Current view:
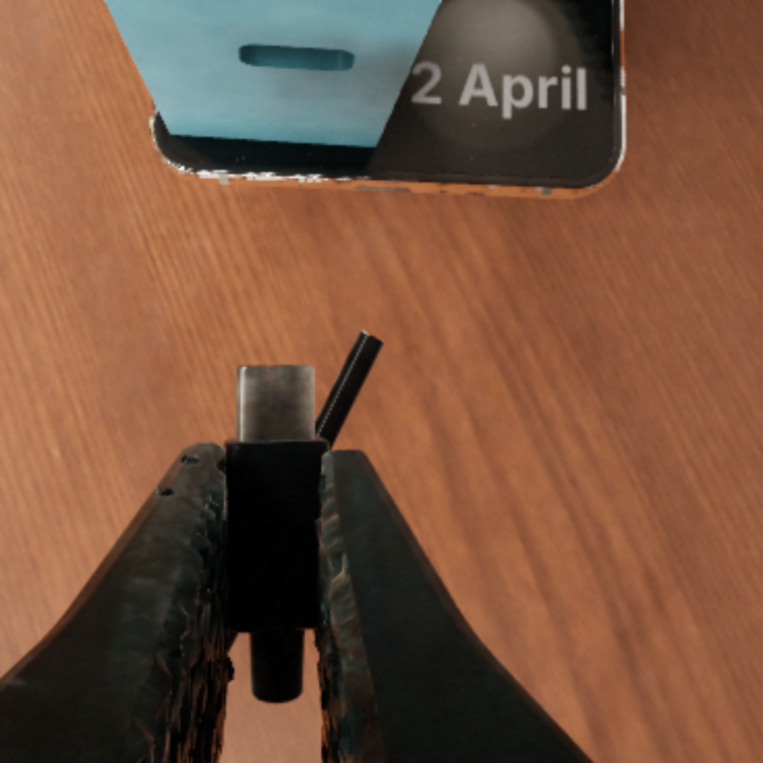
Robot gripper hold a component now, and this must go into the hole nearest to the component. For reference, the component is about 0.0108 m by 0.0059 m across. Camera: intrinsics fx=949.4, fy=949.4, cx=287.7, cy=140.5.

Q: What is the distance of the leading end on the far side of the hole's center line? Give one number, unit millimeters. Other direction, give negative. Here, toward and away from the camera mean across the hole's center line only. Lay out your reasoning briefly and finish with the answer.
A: Leading end at (275, 365), hole at (296, 58)
Gap along the axis ≈ 32.4 mm
Pushed straight in, it lands at (294, 70)
Its miss has a component of 12.0 px further from the camera
Scale that way ≈ 2.76 px/mm
Offset = 12.0 / 2.76 = 4.3 mm
So: 4.3
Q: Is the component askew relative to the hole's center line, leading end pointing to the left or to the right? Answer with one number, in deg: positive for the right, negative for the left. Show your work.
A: Leading end at (275, 365)
30 mm back along its center line: (277, 678)
If it were straight, that would be at (254, 679)
The difference has a component of 22.0 px to the right
At about 10.19 px/mm, that's 22.0 / 10.19 = 2.2 mm
Its rear end leans asin(2.2 / 30) = 4° that way, so its leading end points to the left
So: -4
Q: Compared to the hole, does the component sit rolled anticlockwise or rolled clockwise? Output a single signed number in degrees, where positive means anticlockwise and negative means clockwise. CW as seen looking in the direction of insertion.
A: -9
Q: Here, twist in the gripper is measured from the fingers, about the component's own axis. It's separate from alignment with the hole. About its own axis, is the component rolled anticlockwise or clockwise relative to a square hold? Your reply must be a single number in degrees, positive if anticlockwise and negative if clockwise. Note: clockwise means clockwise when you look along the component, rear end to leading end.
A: -10
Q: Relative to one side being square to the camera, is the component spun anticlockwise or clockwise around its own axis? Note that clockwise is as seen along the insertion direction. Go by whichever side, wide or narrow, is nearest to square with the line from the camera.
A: Clockwise
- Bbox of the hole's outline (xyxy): [238, 44, 354, 71]
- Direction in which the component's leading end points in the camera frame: [-0.01, -0.98, 0.21]
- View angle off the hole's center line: 72°
